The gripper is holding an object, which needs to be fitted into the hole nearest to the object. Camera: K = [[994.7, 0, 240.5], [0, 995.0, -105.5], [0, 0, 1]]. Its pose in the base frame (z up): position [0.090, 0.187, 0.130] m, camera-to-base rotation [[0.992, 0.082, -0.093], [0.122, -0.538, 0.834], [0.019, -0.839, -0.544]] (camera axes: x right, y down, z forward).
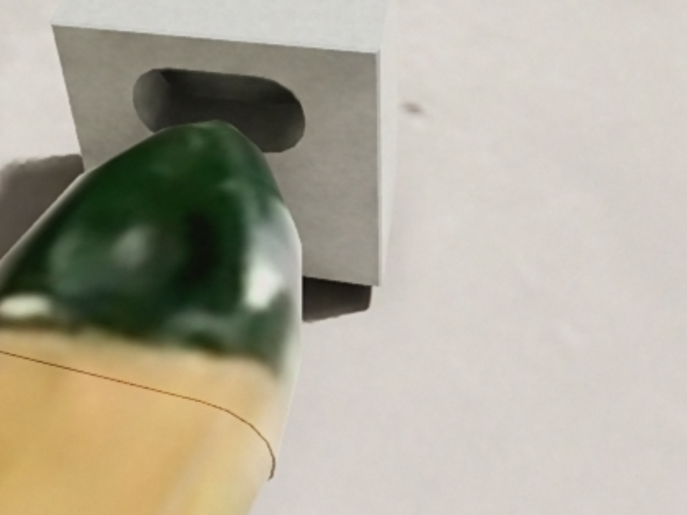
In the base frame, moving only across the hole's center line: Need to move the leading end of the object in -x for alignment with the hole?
Yes
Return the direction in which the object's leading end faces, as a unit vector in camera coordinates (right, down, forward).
[0.29, -0.51, 0.81]
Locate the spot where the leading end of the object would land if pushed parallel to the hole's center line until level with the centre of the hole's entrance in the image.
(234, 94)
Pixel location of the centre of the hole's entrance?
(217, 111)
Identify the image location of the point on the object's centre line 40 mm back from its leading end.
(104, 404)
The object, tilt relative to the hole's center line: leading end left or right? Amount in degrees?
Right, 4 degrees
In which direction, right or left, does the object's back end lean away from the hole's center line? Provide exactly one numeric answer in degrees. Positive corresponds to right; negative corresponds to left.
-4
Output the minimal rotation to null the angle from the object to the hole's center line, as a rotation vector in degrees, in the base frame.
[0, 0, 4]
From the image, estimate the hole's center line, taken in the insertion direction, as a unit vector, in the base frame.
[0.10, 0.99, 0.00]
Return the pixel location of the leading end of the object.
(222, 131)
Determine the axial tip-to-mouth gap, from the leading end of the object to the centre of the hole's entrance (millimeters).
7.4 mm
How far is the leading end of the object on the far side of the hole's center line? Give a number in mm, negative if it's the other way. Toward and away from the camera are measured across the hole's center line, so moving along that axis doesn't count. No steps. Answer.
-4.5
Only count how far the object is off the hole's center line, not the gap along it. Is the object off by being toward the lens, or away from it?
Toward the lens, 4.5 mm.
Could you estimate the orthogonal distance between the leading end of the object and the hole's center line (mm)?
4.7 mm
